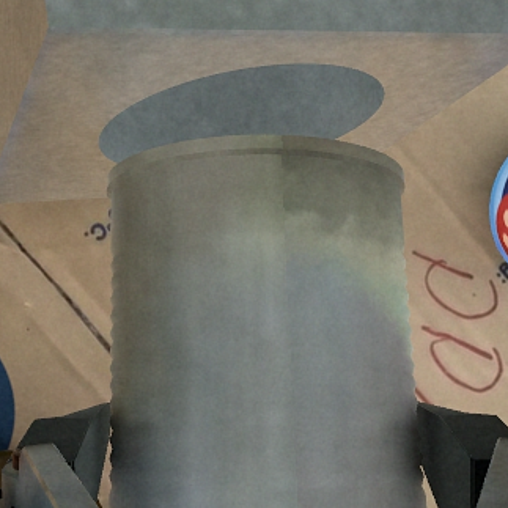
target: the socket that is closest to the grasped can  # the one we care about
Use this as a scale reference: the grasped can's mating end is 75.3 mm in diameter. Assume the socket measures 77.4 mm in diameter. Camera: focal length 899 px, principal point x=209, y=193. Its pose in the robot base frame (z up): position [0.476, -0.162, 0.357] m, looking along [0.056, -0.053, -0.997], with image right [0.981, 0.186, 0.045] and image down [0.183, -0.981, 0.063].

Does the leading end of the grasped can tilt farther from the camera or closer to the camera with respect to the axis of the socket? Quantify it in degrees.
1° farther
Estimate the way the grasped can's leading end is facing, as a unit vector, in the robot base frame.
[-0.16, 0.93, -0.34]
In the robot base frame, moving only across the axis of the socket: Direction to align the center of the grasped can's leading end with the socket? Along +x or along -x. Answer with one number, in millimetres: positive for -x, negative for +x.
-1
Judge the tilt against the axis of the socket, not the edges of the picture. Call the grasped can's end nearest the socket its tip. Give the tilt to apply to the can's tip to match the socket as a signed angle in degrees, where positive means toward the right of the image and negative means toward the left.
-9°
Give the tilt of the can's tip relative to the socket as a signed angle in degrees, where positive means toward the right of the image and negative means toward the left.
+9°
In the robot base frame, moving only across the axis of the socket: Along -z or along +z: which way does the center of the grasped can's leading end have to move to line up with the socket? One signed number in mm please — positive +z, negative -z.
-7
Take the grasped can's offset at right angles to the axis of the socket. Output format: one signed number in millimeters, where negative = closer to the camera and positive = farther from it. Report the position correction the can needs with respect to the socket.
7
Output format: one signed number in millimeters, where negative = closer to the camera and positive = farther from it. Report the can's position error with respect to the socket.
-7
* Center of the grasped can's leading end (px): x=254, y=183
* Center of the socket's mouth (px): x=241, y=125
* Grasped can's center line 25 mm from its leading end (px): x=255, y=278
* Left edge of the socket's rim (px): x=101, y=151
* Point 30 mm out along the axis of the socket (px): x=261, y=231
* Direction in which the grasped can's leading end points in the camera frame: [0.00, -0.96, 0.28]
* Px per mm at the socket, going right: 3.7
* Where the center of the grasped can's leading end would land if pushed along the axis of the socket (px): x=241, y=116
